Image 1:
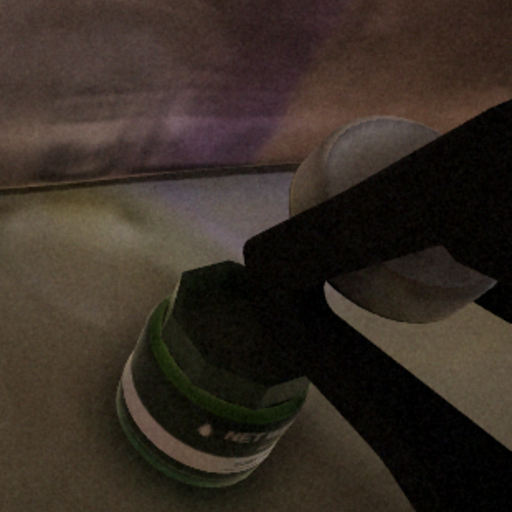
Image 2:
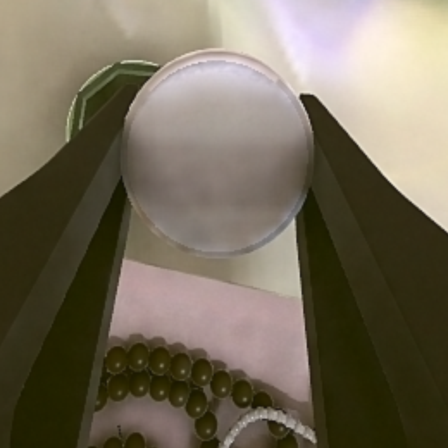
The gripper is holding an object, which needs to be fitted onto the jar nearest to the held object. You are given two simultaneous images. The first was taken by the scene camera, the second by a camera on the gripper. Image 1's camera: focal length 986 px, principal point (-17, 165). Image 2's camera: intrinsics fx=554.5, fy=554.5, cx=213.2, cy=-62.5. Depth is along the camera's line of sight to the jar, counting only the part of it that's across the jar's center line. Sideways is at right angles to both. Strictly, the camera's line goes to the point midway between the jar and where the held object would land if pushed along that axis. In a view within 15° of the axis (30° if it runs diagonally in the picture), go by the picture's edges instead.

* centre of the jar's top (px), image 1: (248, 320)
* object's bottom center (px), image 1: (384, 229)
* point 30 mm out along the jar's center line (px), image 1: (322, 190)
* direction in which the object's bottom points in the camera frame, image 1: [-0.18, 0.54, 0.82]
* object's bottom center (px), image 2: (216, 141)
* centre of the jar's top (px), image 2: (133, 123)
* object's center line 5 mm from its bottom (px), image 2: (217, 147)
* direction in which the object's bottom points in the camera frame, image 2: [0.00, 0.18, 0.98]
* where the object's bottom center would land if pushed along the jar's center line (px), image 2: (203, 146)
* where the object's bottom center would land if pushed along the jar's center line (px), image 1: (328, 314)

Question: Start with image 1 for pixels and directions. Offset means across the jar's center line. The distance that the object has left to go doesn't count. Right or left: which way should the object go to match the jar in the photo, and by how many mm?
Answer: Left, 10 mm

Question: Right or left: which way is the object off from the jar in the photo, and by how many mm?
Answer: Right, 10 mm

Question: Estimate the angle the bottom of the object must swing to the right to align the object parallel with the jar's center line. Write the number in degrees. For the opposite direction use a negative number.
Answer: 8.1

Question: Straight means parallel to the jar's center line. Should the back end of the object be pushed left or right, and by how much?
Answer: Left, 8.1°

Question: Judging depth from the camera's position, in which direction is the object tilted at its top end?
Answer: Toward the camera's position

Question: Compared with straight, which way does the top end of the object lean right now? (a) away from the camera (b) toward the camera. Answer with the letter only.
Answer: b

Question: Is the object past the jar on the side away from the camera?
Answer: Yes
